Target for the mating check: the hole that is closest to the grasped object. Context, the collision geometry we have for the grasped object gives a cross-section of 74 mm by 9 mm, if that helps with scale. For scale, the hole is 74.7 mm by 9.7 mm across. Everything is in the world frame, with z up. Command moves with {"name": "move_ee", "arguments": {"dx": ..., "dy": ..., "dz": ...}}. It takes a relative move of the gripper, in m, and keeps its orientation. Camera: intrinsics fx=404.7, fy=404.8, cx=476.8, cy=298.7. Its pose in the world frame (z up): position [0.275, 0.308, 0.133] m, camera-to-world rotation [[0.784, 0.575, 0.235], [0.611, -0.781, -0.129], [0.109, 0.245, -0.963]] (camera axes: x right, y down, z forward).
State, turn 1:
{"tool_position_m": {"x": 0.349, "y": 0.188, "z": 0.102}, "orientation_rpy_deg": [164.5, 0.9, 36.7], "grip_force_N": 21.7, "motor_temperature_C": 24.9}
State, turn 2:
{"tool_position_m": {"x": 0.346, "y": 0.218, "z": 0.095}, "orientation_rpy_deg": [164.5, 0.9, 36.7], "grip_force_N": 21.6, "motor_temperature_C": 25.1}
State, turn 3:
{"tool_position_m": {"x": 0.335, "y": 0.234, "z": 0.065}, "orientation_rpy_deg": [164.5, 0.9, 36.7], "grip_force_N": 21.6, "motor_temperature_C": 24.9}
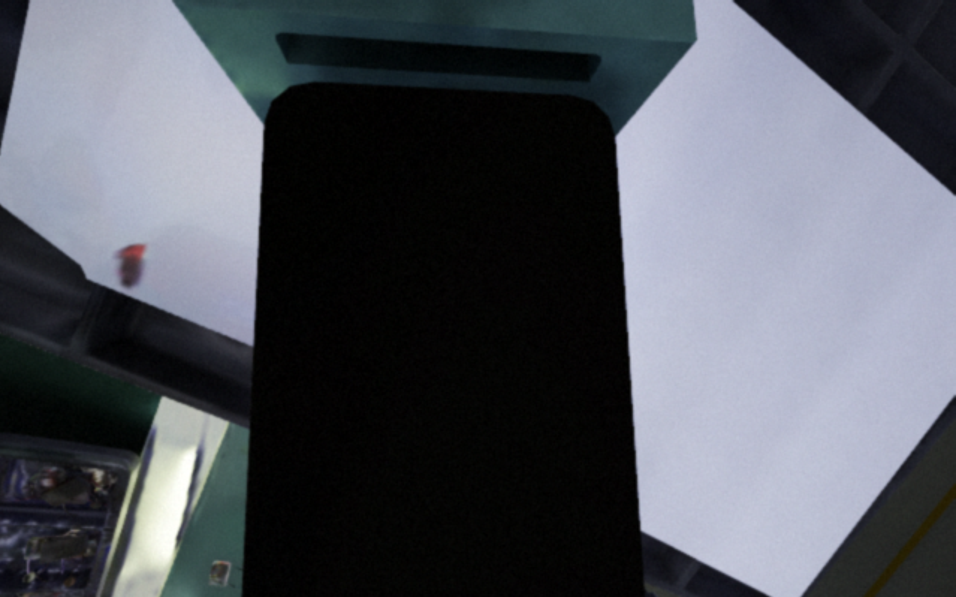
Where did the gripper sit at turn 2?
{"x": 0.346, "y": 0.218, "z": 0.095}
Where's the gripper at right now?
{"x": 0.335, "y": 0.234, "z": 0.065}
